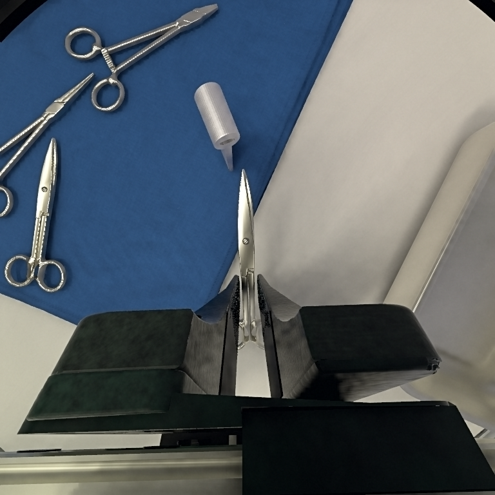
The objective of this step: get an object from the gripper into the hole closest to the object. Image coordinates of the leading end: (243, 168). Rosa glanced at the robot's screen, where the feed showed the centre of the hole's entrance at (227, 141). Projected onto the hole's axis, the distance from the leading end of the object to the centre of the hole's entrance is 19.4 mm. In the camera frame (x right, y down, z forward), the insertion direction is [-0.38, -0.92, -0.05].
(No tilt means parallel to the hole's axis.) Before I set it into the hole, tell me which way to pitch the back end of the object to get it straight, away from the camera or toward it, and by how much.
Toward the camera by 11°

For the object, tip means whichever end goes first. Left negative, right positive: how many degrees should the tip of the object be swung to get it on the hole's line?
-21°

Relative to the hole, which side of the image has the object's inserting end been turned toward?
Right

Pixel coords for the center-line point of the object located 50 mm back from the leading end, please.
(246, 244)

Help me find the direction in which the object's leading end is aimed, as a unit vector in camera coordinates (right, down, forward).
[-0.04, -0.96, -0.27]

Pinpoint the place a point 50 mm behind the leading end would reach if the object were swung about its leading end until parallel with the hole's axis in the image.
(272, 241)

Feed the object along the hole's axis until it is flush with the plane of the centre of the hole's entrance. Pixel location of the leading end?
(231, 140)

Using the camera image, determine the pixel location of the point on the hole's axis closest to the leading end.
(239, 170)
